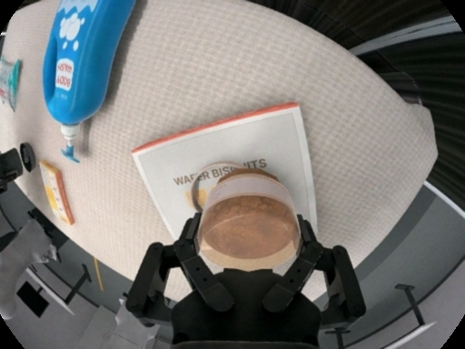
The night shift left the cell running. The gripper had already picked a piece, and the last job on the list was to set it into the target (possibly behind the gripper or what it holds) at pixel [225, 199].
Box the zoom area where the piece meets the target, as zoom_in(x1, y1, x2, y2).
zoom_in(120, 70, 350, 300)
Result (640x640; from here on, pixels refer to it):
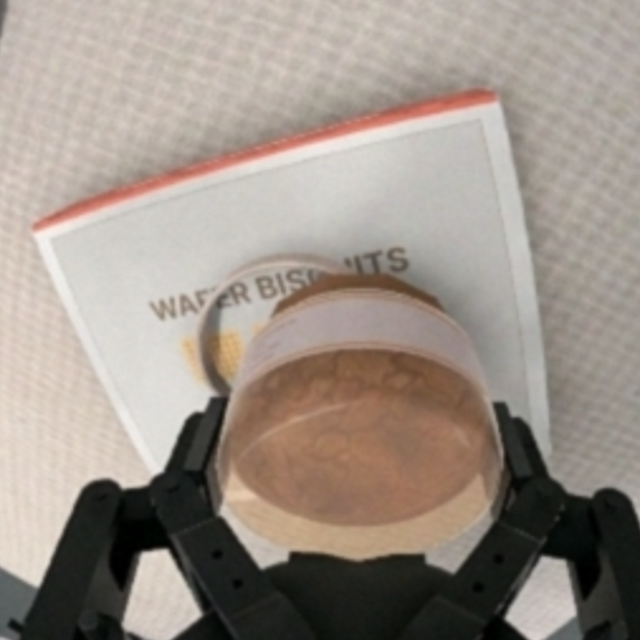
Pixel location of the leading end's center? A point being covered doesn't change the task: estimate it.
(358, 360)
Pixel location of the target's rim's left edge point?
(199, 340)
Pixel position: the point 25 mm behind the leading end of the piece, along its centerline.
(359, 408)
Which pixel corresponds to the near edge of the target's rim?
(307, 269)
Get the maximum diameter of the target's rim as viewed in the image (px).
195
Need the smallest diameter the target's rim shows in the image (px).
163
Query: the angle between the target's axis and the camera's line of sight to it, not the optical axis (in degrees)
33
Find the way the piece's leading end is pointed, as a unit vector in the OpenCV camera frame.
[0.06, -0.53, 0.84]
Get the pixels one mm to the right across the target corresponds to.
2.5
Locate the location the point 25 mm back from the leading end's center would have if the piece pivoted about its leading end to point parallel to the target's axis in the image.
(355, 400)
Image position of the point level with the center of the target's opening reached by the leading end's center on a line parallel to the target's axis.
(359, 348)
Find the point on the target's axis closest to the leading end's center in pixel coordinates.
(290, 371)
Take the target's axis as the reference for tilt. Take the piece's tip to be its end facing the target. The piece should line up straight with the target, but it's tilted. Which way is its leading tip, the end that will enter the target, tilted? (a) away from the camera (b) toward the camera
b
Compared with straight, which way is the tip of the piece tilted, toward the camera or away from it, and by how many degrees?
Toward the camera, 7°
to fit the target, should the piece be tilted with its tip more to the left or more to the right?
right
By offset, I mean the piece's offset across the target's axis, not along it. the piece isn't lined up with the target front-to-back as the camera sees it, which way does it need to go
back, away from the camera
